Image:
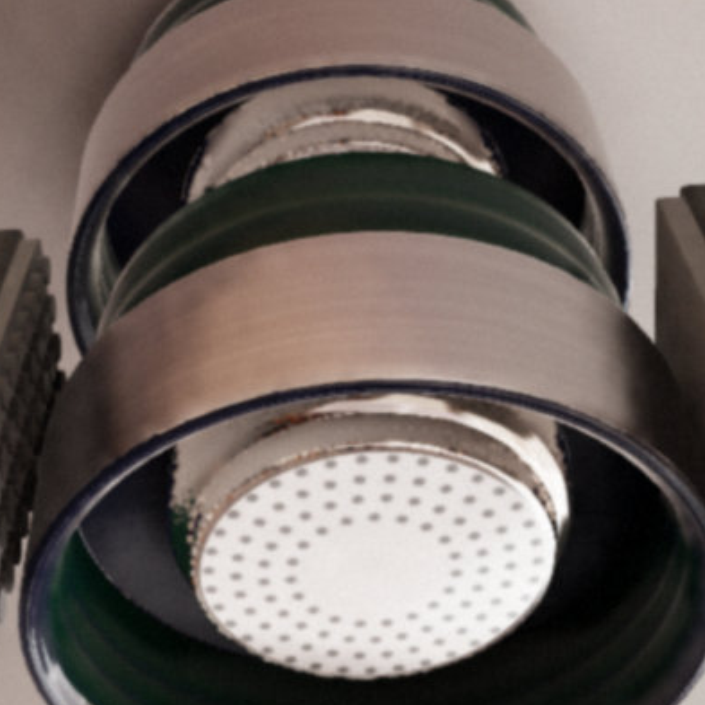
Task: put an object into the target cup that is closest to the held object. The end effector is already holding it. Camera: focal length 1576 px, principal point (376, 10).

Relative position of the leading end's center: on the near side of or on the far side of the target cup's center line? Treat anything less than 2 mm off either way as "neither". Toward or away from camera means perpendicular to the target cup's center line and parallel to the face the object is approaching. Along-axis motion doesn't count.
neither

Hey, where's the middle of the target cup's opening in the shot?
(352, 299)

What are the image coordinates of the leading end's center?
(361, 351)

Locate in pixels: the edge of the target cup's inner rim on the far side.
(366, 483)

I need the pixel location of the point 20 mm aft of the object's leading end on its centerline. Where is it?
(369, 489)

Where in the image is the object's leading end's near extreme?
(346, 149)

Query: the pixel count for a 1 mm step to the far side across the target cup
6.2

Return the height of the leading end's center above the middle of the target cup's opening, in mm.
8.4

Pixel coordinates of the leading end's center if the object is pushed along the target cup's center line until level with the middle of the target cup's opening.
(357, 300)

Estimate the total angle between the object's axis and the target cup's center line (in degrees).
1
